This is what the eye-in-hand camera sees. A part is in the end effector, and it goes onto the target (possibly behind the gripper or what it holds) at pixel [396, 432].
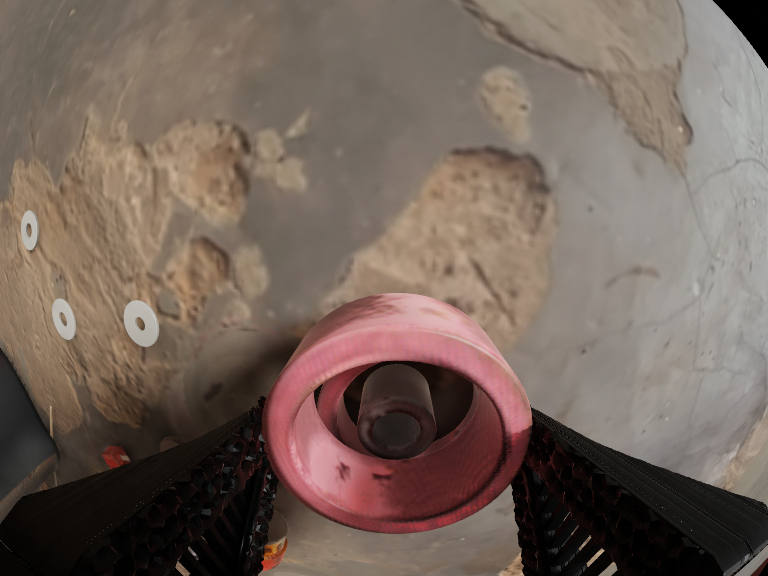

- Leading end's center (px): (396, 397)
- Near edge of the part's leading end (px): (394, 291)
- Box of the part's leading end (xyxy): [289, 292, 502, 474]
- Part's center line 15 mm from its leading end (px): (396, 424)
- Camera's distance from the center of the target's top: 12.2 cm
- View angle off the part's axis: 32°
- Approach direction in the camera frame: [0.02, -0.22, 0.97]
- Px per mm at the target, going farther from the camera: 2.2
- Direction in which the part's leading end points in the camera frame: [0.03, -0.23, 0.97]
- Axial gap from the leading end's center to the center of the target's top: 3 mm
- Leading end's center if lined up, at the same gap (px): (396, 437)
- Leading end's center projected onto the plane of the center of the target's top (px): (396, 393)

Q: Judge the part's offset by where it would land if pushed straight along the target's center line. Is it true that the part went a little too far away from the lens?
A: No

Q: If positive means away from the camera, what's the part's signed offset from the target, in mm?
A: -16 mm

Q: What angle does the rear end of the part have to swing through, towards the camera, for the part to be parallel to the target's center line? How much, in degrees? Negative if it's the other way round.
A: 0
